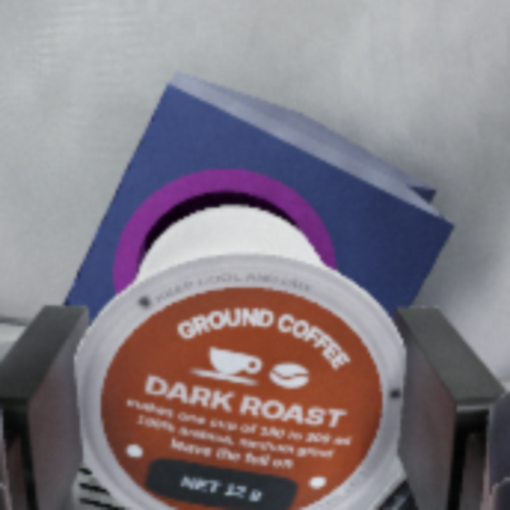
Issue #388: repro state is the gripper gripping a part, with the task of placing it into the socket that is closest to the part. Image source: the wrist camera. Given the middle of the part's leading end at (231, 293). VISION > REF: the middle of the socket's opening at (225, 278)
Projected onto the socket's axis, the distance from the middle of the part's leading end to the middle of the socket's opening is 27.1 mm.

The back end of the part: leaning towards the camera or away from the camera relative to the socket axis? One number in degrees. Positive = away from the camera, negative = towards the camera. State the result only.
3

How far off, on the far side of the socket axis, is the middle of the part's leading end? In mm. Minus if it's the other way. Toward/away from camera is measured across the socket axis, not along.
-6.1

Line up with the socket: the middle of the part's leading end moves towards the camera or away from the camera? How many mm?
6.1 mm away

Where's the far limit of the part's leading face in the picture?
(238, 374)

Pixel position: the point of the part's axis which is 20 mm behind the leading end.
(235, 338)

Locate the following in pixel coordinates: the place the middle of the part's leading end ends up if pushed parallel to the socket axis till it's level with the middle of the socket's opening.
(227, 253)

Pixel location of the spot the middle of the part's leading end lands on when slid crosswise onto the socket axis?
(229, 322)

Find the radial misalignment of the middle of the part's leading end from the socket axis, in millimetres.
6.2
